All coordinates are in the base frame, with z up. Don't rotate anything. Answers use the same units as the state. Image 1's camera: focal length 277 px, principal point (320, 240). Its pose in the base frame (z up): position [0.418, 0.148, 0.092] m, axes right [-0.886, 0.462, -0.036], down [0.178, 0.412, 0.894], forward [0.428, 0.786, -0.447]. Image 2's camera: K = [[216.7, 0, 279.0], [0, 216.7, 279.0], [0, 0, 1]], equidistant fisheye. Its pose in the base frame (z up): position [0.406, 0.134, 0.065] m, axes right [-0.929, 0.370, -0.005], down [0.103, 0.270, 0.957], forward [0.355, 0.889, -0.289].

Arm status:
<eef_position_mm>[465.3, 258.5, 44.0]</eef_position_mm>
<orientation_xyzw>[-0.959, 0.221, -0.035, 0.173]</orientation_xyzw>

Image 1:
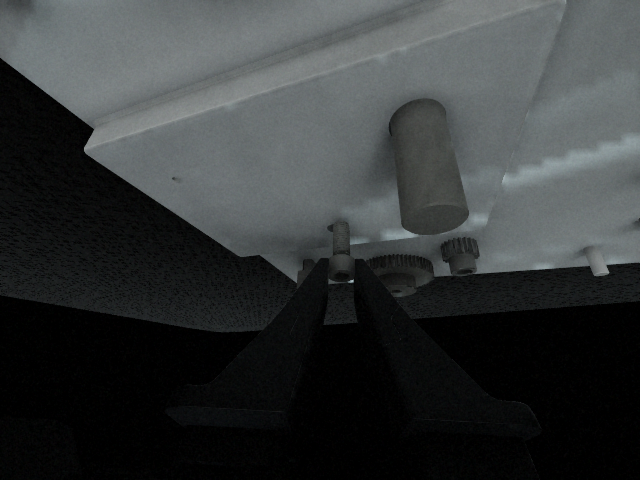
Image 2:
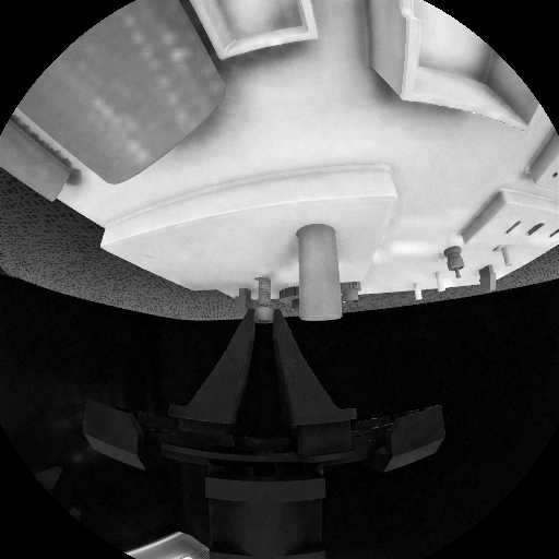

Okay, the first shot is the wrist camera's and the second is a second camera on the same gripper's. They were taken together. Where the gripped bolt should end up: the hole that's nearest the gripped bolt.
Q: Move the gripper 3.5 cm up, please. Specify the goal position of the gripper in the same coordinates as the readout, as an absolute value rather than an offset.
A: [465.3, 258.5, 79.0]
